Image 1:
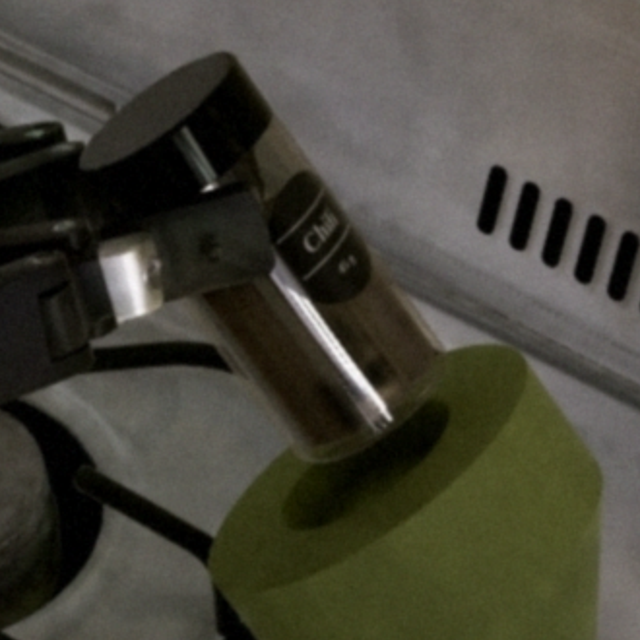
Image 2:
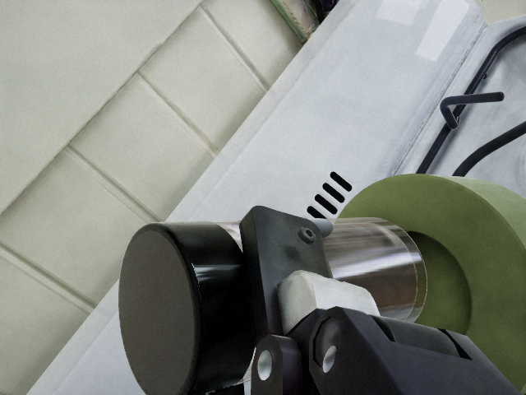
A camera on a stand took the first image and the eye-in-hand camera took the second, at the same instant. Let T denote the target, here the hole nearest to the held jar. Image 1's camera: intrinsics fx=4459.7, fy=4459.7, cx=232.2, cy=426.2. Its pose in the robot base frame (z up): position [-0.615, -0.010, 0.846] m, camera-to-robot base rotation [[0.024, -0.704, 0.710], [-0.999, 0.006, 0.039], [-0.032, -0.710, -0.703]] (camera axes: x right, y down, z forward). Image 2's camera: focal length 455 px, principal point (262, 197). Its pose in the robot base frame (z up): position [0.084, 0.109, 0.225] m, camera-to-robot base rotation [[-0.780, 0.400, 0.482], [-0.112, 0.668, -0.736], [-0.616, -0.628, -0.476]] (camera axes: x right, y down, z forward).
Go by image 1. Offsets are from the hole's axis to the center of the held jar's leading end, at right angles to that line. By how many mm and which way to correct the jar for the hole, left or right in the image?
9.8 mm left
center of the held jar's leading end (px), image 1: (374, 408)
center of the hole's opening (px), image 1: (364, 464)
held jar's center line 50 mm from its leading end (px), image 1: (256, 246)
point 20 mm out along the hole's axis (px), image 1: (318, 400)
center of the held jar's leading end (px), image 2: (377, 275)
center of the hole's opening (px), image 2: (408, 294)
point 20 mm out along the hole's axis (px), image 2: (375, 302)
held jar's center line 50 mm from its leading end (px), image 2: (276, 292)
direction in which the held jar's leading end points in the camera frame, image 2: [0.77, 0.01, 0.64]
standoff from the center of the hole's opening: 10.5 mm
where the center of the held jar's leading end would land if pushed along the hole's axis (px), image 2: (393, 272)
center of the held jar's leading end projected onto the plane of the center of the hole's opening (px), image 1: (399, 442)
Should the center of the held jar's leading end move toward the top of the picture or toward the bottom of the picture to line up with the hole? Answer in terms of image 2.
down
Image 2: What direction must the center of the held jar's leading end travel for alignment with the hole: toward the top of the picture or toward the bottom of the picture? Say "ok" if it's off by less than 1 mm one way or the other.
down
